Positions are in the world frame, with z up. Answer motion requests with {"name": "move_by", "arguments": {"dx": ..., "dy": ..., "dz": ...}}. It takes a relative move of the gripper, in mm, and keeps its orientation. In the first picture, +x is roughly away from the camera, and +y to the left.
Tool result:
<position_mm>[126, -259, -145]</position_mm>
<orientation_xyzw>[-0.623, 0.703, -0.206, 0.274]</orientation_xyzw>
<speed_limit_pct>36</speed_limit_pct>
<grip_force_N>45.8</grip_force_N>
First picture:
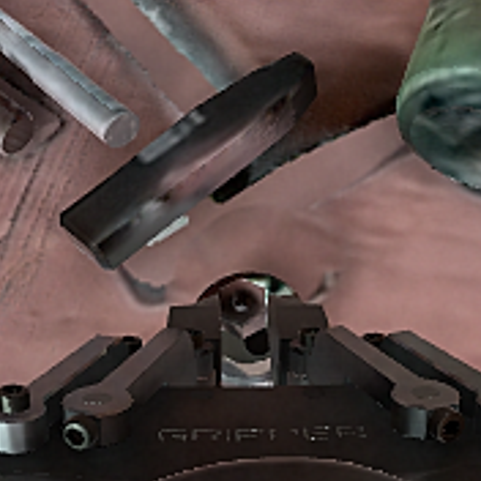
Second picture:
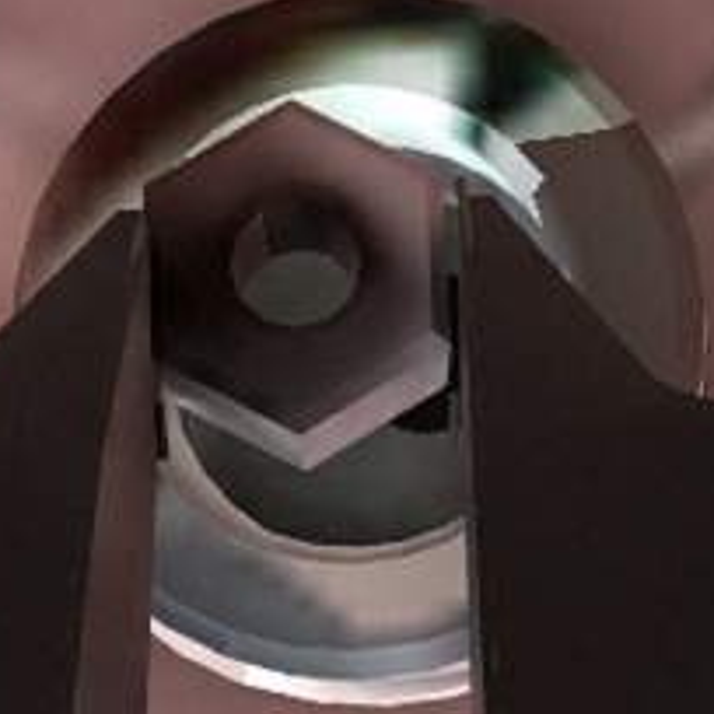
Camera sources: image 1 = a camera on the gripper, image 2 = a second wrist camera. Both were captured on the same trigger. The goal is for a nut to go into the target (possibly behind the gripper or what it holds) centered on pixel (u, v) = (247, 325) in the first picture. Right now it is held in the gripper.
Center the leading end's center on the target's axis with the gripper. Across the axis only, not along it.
{"name": "move_by", "arguments": {"dx": 2, "dy": -1, "dz": 0}}
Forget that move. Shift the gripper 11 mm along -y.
{"name": "move_by", "arguments": {"dx": 0, "dy": -11, "dz": 0}}
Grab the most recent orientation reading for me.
[-0.623, 0.703, -0.206, 0.274]
